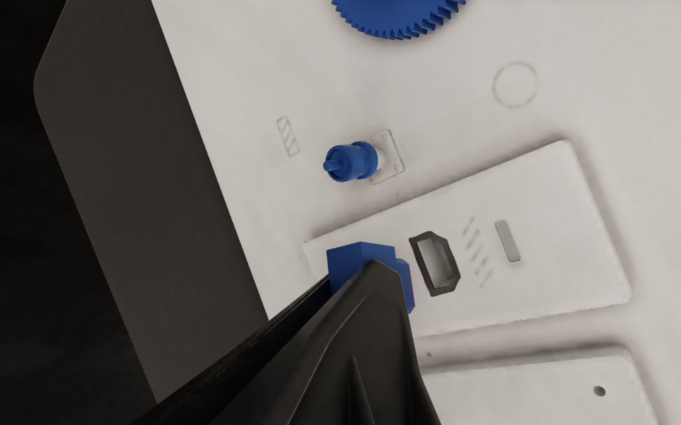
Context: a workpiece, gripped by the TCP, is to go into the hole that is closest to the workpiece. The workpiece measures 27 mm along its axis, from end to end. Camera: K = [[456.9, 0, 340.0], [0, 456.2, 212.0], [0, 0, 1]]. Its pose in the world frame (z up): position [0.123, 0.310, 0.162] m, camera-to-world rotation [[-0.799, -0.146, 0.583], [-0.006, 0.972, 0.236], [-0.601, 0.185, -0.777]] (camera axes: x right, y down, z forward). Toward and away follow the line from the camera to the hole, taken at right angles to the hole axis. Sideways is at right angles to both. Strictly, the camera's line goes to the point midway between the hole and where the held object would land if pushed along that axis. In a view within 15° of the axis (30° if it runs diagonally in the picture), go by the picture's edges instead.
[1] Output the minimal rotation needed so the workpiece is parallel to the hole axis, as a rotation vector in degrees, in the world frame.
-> [-18, -4, 0]
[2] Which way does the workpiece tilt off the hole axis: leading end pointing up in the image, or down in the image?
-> down
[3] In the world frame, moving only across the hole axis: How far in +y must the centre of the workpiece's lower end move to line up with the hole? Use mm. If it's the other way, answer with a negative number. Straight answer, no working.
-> 2.2
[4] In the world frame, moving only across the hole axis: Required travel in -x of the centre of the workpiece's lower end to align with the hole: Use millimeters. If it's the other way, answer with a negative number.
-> -3.4
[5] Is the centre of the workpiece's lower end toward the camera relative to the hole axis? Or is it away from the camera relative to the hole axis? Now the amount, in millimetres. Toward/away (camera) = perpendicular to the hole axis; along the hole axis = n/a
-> toward, 4.0 mm
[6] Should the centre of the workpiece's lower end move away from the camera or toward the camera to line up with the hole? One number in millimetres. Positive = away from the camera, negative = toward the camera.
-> 4.0
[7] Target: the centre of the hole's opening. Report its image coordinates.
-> (435, 262)
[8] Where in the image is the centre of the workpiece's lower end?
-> (401, 286)
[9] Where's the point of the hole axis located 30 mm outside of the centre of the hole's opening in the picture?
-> (393, 288)
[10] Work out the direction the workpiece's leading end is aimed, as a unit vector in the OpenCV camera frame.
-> [0.62, 0.14, 0.77]
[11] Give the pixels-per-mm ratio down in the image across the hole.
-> 2.8
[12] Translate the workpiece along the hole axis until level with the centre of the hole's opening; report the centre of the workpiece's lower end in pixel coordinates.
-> (445, 259)
